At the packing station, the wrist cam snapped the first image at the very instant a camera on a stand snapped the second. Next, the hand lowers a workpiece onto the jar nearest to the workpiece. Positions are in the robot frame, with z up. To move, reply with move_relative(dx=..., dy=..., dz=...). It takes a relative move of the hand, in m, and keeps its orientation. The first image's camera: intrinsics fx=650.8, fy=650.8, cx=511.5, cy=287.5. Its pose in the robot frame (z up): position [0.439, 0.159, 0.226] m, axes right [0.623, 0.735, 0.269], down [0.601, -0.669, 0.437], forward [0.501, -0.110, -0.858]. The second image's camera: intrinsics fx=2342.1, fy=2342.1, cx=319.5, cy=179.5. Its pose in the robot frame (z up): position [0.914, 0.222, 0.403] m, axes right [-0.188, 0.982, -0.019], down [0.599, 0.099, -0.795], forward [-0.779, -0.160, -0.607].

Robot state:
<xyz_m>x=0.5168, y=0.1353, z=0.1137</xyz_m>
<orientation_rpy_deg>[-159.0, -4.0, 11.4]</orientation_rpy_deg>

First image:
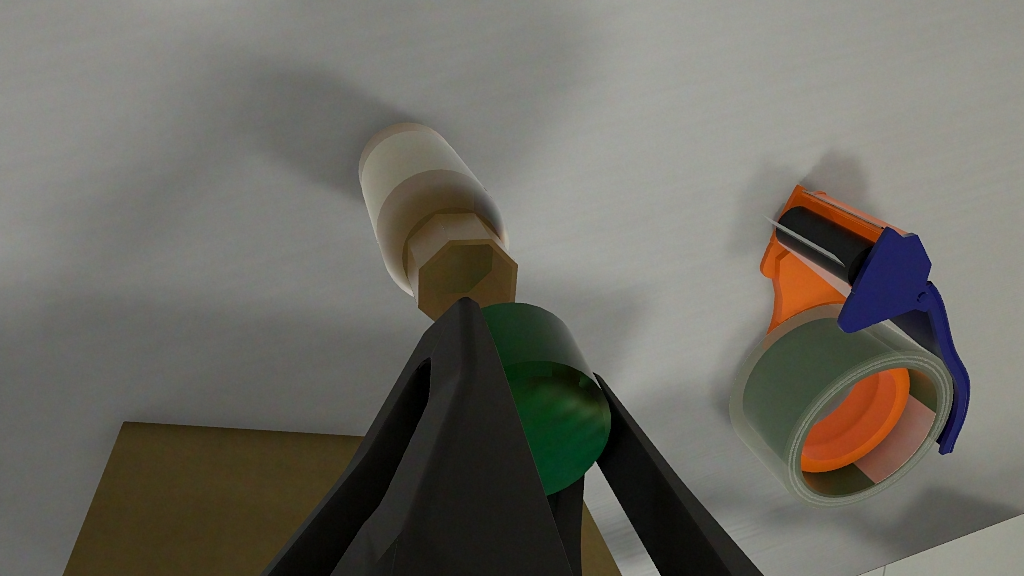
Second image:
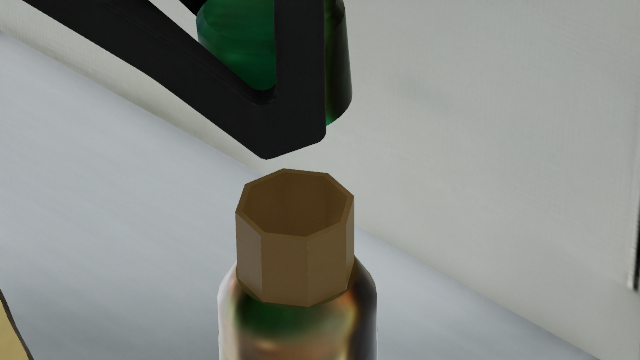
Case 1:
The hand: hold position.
move_relative(dx=0.0000, dy=0.0000, dz=0.0000)
